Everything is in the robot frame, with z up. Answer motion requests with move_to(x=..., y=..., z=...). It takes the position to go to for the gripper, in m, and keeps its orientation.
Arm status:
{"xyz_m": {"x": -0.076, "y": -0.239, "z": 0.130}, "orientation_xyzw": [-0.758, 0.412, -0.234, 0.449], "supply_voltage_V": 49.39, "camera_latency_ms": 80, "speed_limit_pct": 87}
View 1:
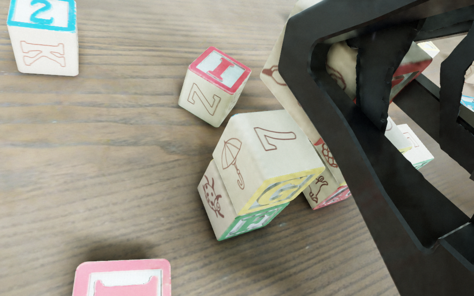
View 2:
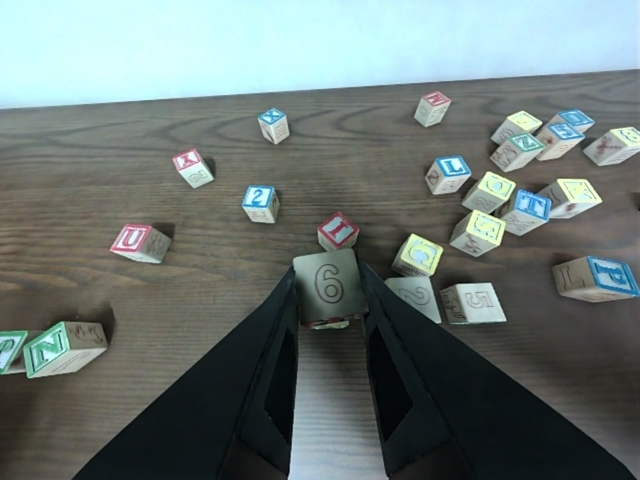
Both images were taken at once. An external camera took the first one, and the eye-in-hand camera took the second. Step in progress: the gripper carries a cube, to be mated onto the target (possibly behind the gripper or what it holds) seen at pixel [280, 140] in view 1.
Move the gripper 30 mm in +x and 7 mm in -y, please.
move_to(x=-0.046, y=-0.246, z=0.130)
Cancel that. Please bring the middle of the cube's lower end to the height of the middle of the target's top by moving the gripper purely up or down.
move_to(x=-0.076, y=-0.239, z=0.109)
